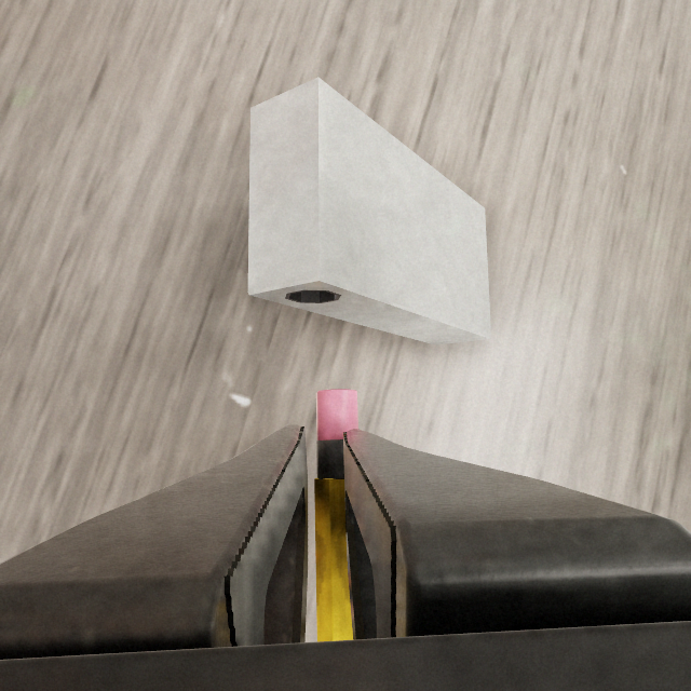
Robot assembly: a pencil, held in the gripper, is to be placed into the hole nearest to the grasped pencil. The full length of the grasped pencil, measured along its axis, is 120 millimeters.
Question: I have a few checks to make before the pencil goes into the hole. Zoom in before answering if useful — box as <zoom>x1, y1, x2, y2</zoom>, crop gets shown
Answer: <zoom>200, 270, 490, 560</zoom>
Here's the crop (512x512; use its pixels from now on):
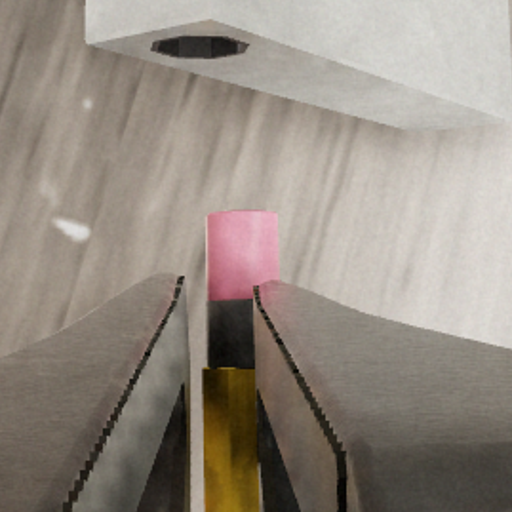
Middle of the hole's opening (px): (199, 47)
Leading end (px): (241, 213)
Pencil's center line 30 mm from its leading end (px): (248, 505)
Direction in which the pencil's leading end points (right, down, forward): [-0.03, -0.98, 0.17]
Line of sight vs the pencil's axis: 84°
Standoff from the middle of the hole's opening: 16 mm
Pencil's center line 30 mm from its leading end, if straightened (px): (243, 504)
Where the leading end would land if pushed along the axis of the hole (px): (239, 64)
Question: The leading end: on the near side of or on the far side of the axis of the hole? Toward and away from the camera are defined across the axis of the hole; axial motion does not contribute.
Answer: Far side
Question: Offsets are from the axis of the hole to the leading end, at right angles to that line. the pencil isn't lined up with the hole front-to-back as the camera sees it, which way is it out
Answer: back, away from the camera
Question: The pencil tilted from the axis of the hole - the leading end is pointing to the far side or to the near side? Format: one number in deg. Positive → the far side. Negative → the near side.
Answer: +1
